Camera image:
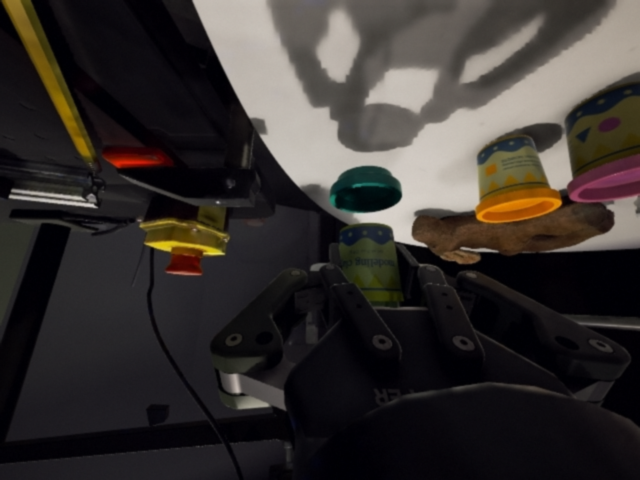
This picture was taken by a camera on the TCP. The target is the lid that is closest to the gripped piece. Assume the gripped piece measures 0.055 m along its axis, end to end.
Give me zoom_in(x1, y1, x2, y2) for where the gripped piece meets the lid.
zoom_in(270, 150, 460, 340)
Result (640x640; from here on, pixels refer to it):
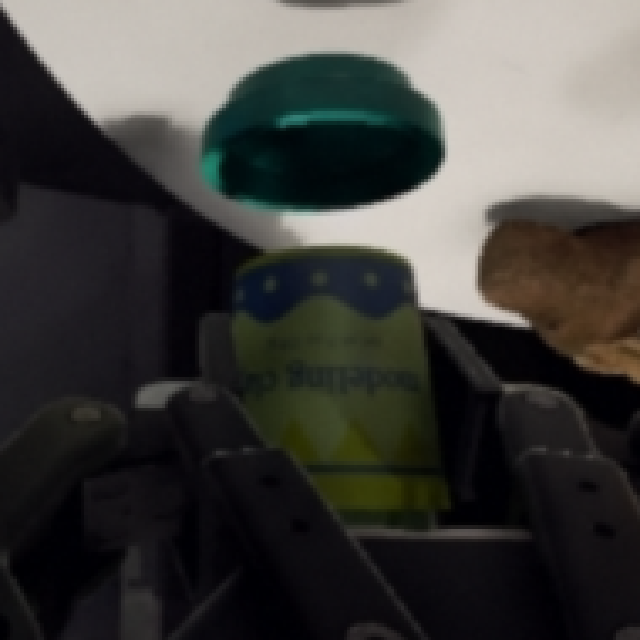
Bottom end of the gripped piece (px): (322, 270)
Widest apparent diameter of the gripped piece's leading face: 177 px
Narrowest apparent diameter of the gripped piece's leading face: 50 px
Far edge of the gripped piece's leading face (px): (322, 293)
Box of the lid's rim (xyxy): [218, 122, 424, 207]
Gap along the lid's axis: 21 mm
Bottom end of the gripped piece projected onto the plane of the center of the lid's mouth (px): (319, 181)
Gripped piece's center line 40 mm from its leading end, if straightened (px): (327, 461)
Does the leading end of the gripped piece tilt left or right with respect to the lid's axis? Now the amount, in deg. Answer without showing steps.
Left, 1°
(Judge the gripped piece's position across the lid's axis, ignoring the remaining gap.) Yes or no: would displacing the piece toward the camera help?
Yes
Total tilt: 1°
